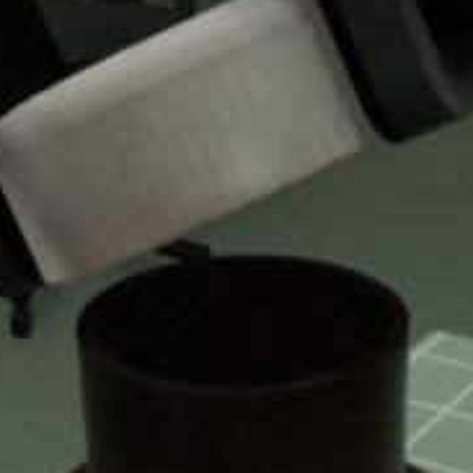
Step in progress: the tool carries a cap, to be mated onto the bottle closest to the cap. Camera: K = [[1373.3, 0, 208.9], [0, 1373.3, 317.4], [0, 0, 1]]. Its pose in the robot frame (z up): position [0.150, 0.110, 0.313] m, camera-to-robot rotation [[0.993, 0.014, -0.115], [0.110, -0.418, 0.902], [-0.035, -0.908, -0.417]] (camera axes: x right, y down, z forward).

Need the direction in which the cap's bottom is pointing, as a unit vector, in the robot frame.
[0.41, -0.20, -0.89]
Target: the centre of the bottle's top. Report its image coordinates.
(242, 316)
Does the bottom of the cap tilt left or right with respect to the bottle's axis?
right
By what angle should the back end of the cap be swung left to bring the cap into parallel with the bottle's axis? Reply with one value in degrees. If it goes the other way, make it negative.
-22.8
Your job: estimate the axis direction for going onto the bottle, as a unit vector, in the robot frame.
[0.00, 0.00, -1.00]
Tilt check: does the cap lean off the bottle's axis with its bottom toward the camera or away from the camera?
toward
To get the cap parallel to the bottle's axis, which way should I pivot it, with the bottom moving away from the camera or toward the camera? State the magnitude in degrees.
15.2° away
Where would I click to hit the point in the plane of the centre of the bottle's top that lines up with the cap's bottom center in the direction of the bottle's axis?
(239, 317)
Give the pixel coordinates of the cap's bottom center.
(236, 196)
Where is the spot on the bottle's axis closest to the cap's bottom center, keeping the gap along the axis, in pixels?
(239, 195)
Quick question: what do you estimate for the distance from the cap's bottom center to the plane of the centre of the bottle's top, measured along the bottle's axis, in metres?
0.013
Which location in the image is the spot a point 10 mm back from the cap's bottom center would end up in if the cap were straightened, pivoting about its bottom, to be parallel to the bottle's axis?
(233, 98)
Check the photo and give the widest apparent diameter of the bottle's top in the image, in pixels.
330
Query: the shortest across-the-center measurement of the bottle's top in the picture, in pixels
140
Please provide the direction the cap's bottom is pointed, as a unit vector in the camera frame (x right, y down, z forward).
[0.42, 0.90, 0.14]
